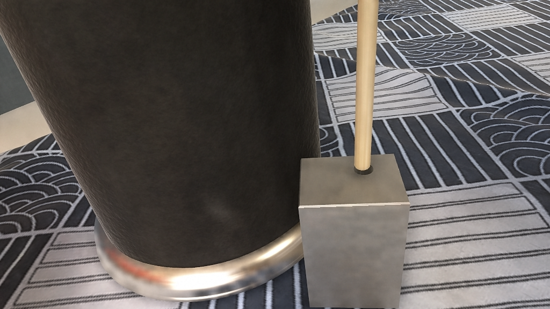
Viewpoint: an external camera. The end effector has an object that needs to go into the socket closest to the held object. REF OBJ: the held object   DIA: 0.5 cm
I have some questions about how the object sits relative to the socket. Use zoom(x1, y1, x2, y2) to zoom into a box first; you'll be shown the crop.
zoom(310, 40, 470, 200)
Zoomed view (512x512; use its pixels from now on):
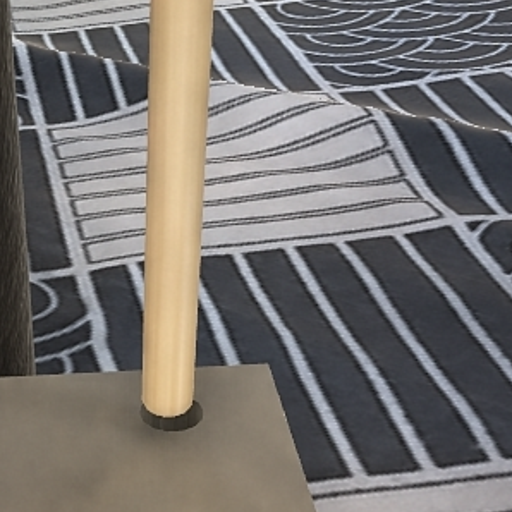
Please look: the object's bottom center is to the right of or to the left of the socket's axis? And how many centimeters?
Left, 0.04 cm
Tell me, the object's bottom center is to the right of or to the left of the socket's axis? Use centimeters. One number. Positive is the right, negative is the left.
-0.04
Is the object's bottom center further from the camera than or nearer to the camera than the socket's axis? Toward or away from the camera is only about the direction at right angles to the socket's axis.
Nearer
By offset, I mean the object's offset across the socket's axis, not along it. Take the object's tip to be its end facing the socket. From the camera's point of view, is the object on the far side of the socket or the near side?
The near side
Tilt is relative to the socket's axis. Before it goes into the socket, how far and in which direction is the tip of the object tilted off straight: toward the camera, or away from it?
2° away from the camera
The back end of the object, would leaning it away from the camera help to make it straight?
Yes
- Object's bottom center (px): [167, 404]
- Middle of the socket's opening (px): [171, 412]
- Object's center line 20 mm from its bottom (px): [173, 228]
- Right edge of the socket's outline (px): [203, 413]
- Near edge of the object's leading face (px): [166, 420]
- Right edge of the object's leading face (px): [192, 405]
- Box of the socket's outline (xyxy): [139, 394, 203, 431]
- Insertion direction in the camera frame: [0.12, 0.82, 0.55]
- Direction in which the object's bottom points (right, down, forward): [0.11, 0.81, 0.58]
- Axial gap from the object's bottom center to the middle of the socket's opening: 0.24 cm
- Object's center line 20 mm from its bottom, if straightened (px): [169, 225]
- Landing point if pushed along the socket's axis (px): [166, 424]
